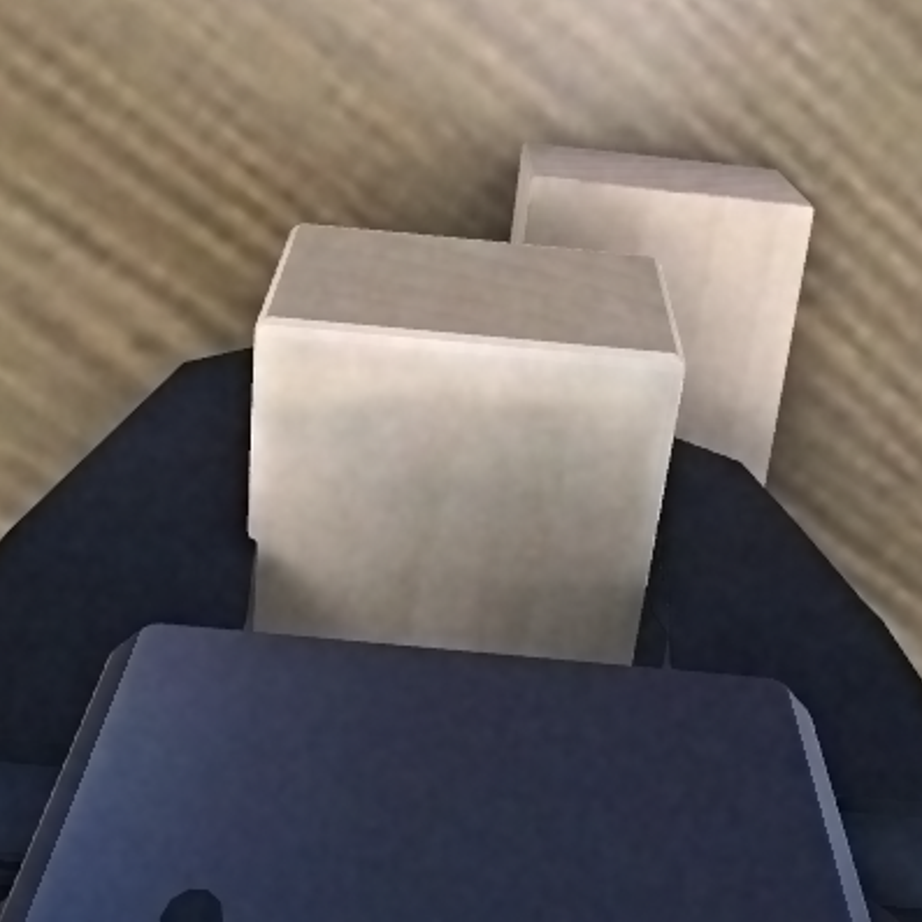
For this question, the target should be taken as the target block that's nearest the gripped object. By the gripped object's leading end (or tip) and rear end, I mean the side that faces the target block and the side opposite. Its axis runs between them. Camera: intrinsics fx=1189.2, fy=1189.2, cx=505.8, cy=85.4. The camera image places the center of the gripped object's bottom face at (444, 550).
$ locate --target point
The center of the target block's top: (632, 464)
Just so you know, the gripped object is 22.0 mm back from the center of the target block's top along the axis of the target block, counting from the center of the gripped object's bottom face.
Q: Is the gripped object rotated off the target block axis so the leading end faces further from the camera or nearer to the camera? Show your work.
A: If it were straight, the gripped object would be seen about 33° from end-on
It's seen about 41° from end-on
Its rear end leans 41 - 33 = 8° further from the camera, so its leading end points nearer to the camera
So: nearer
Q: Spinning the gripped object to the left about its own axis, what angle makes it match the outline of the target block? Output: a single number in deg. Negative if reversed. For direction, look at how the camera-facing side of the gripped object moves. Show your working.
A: Across its leading end, its midline runs from (277, 536) to (609, 564)
Matched to the target block, that would run from (277, 533) to (609, 567)
So it's rolled about 1° to the left
So: -1
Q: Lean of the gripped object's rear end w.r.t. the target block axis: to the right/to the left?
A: left
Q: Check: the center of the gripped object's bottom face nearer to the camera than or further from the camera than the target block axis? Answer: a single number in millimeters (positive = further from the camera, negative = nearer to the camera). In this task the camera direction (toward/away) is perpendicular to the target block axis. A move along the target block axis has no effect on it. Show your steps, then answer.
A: Leading end at (444, 550), target block at (632, 464)
Gap along the axis ≈ 22.0 mm
Pushed straight on, it lands at (446, 428)
Its miss has a component of 62.9 px nearer to the camera
Scale that way ≈ 8.74 px/mm
Offset = 62.9 / 8.74 = 7.2 mm
So: -7.2
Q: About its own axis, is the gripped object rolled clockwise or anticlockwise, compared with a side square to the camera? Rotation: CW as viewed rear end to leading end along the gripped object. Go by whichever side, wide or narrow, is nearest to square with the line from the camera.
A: clockwise
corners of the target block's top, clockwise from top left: (530, 173), (819, 205), (724, 726), (458, 704)
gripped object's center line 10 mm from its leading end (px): (438, 640)
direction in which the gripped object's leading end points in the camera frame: [0.00, -0.34, 0.94]
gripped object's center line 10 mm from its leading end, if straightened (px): (443, 624)
